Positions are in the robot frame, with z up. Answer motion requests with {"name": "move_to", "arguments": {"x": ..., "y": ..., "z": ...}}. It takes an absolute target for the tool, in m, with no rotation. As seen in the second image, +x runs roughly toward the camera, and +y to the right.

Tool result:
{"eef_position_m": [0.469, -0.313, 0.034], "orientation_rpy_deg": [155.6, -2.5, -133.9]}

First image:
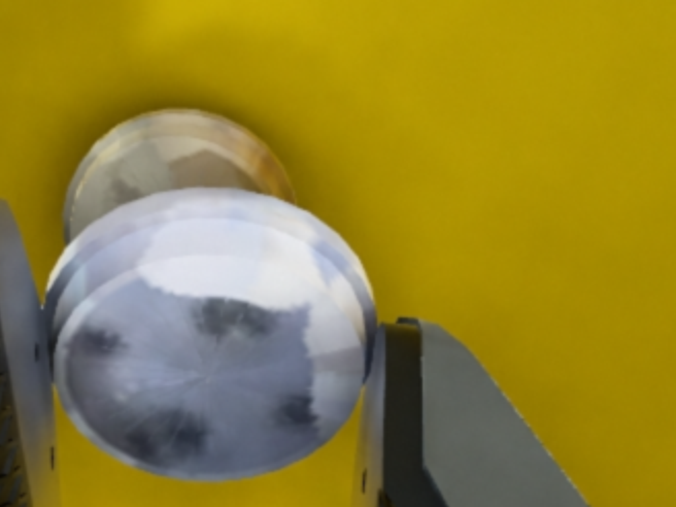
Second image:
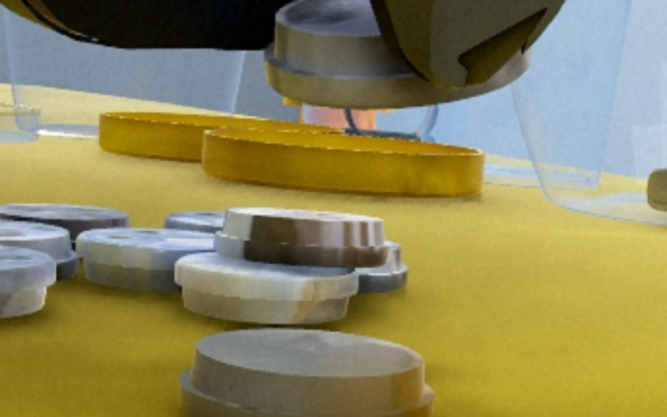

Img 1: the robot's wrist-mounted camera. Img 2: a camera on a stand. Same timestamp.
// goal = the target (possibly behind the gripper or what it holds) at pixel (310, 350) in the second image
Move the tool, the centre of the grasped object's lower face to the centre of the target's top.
{"name": "move_to", "arguments": {"x": 0.469, "y": -0.320, "z": 0.006}}

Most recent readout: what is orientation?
[155.6, -2.5, -133.9]
